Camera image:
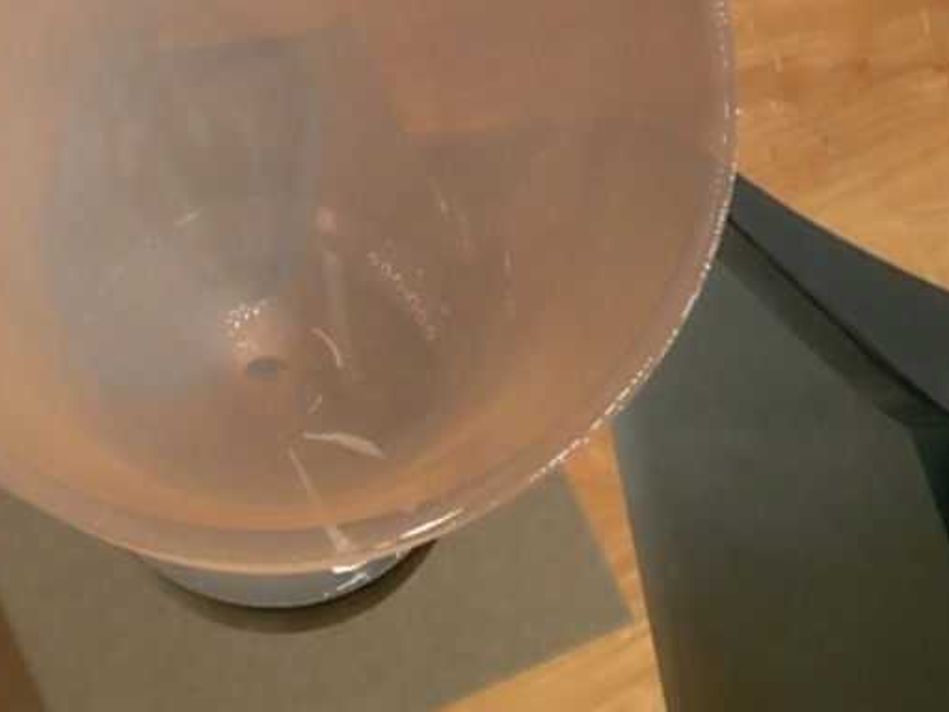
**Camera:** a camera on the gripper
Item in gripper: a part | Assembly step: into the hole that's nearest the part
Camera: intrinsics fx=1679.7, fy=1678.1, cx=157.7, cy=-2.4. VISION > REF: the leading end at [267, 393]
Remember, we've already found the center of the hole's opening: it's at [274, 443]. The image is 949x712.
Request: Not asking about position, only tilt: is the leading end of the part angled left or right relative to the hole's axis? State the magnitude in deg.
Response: right, 1 deg
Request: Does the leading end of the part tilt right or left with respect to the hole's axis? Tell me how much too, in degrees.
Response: right, 1 deg
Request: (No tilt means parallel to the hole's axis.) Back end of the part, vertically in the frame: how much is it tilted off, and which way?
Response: 13°, up
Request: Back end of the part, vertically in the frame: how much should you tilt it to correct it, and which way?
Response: 13°, down
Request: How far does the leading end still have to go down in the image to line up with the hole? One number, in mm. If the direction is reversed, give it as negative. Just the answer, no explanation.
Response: 13.6
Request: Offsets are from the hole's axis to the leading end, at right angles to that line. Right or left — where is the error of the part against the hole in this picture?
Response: Left
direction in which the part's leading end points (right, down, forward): [0.07, 0.31, 0.95]
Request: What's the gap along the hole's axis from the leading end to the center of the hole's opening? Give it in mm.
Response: Hard to tell from nearly end-on: probably 8 to 42 mm. A look from the side would help.
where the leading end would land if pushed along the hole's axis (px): [266, 371]
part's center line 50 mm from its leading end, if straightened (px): [270, 442]
